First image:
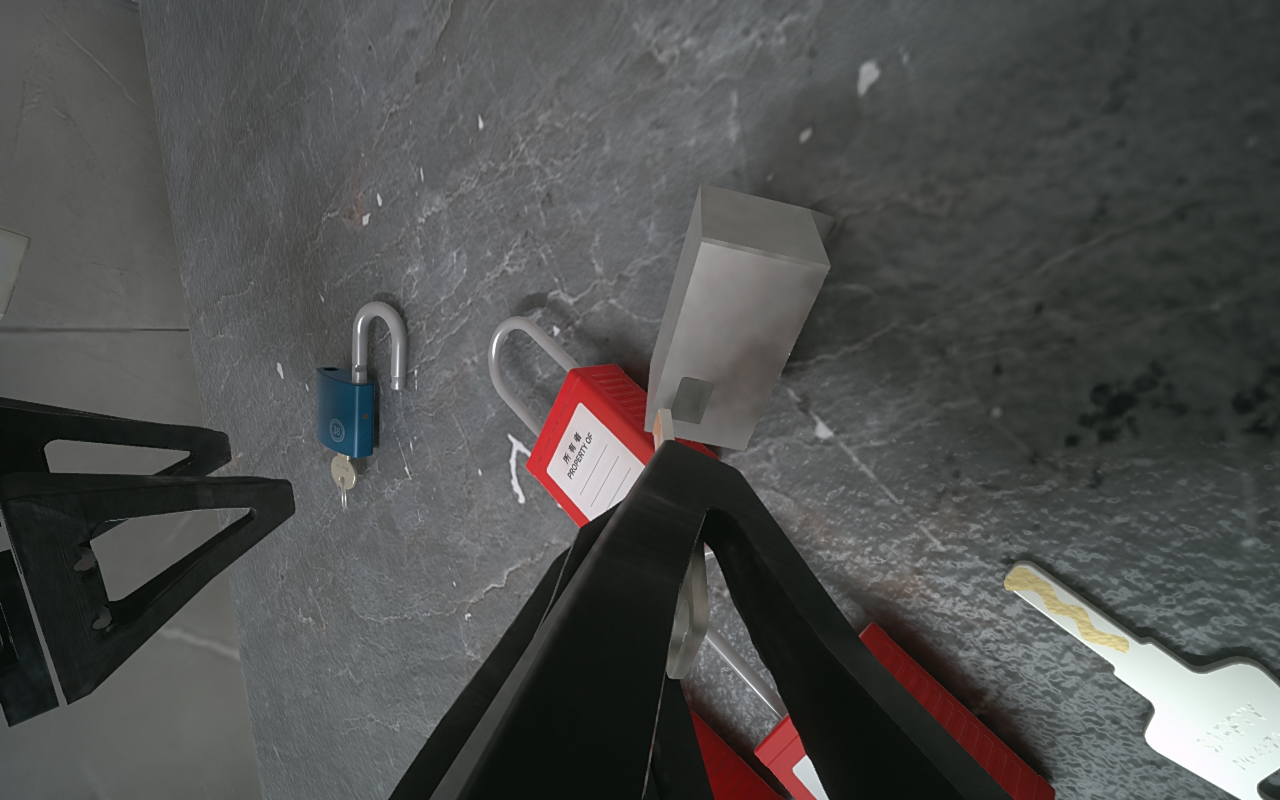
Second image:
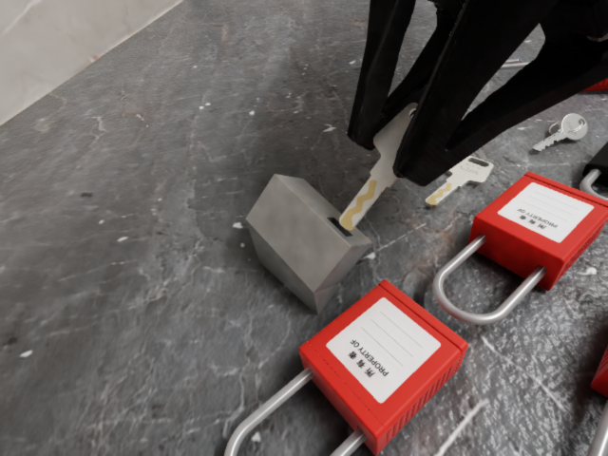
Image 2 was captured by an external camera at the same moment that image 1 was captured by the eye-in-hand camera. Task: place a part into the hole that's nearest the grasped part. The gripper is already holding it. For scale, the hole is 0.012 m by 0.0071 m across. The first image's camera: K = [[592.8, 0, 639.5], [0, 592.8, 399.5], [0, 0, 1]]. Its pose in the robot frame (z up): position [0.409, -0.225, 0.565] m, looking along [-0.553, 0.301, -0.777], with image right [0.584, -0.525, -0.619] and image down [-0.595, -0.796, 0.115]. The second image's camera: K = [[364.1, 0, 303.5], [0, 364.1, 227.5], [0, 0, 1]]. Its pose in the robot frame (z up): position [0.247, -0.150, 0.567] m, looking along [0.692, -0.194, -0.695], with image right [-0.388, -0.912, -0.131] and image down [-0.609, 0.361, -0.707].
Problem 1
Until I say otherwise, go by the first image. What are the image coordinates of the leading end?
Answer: (661, 417)

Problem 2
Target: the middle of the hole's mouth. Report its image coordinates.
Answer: (691, 401)

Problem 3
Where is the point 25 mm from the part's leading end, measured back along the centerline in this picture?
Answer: (671, 508)

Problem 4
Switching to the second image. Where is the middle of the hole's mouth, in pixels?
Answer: (339, 226)

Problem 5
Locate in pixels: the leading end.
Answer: (344, 227)

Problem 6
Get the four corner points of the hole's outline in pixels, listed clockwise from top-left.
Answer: (325, 217), (333, 217), (353, 235), (346, 236)

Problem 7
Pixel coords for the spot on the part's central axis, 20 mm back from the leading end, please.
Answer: (375, 186)

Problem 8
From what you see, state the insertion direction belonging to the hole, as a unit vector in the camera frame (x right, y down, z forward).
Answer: [-0.55, 0.76, 0.36]

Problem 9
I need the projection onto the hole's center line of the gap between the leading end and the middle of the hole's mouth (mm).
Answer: 2.8 mm

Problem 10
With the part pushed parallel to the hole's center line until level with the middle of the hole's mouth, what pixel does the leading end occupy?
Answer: (339, 232)

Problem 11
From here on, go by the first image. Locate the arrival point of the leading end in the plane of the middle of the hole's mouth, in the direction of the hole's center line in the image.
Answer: (661, 408)

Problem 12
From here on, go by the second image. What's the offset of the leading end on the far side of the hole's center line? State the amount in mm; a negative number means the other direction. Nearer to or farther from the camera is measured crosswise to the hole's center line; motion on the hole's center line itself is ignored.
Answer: -6.4

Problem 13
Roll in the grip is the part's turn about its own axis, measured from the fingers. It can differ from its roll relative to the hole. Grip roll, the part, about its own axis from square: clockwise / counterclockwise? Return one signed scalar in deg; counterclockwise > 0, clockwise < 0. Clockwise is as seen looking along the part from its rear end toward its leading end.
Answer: +19

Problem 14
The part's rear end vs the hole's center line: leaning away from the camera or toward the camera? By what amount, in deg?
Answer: Away, 7°

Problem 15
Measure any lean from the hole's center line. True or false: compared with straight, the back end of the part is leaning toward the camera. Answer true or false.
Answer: false
